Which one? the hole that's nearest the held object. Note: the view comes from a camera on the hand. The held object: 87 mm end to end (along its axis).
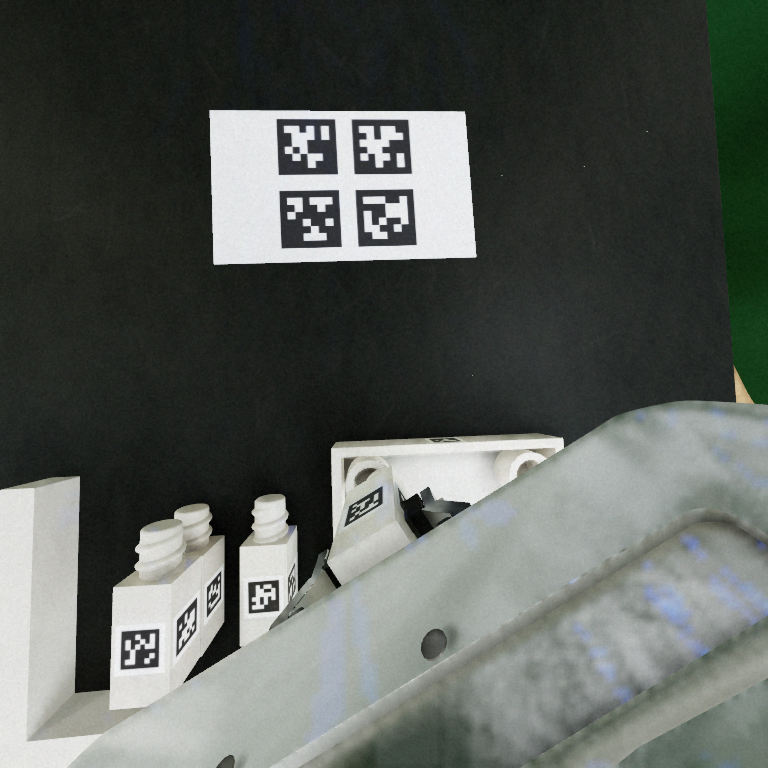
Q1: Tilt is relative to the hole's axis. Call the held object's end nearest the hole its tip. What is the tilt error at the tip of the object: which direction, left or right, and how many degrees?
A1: Right, 4°

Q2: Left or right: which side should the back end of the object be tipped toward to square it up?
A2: Right

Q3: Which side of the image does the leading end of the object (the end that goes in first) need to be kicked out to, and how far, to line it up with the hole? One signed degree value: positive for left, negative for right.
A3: 4°

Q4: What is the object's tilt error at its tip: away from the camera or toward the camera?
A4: The tip is off by 6° toward the camera.

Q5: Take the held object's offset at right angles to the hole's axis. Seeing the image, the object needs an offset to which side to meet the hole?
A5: The left

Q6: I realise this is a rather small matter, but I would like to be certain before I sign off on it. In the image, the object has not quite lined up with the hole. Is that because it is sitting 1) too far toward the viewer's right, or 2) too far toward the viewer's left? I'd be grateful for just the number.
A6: 1
